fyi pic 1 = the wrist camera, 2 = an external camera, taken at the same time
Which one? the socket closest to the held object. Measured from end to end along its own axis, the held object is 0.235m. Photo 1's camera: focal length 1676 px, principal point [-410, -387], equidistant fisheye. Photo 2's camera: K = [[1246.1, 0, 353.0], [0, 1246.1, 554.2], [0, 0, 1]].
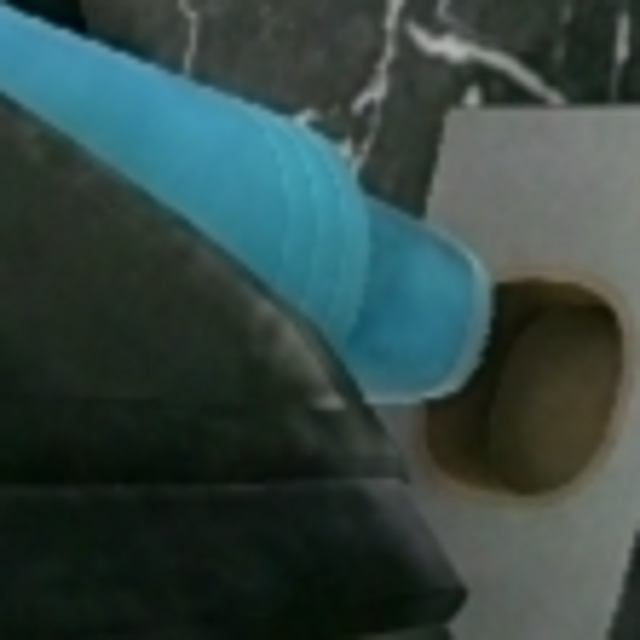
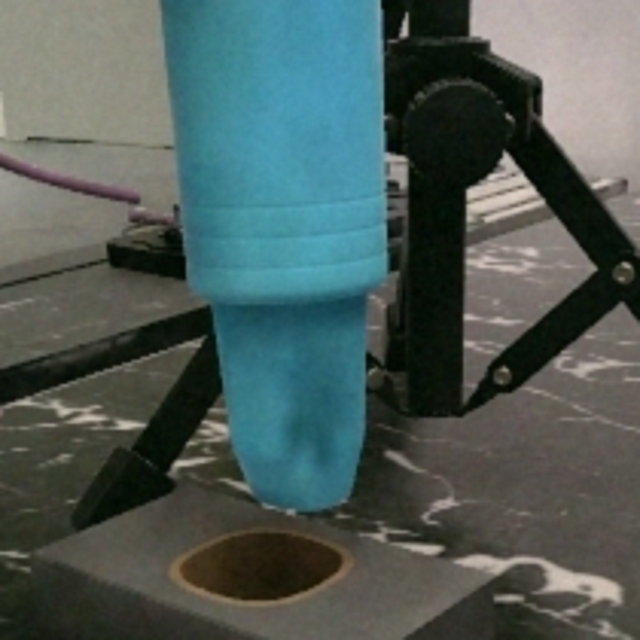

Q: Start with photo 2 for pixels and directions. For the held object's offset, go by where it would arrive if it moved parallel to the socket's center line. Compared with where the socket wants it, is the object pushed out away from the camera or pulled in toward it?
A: Pushed out

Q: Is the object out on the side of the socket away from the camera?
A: Yes

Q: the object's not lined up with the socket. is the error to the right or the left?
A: to the right

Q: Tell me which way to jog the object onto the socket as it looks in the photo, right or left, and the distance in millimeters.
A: Left, 7.3 millimeters

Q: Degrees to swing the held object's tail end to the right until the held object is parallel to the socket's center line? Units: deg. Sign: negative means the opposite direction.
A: 1.7

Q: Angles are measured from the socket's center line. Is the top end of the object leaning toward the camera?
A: No

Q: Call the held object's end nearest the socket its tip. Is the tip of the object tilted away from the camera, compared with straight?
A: No
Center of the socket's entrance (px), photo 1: [521, 386]
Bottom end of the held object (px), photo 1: [441, 325]
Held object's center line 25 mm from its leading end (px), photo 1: [312, 291]
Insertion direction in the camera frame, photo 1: [0.83, 0.46, 0.32]
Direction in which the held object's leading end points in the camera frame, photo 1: [0.85, 0.41, 0.32]
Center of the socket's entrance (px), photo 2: [262, 564]
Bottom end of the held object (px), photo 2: [302, 497]
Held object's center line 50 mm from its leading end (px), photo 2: [283, 193]
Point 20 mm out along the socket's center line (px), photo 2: [257, 455]
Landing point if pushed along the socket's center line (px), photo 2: [303, 559]
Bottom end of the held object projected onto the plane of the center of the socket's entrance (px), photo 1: [490, 343]
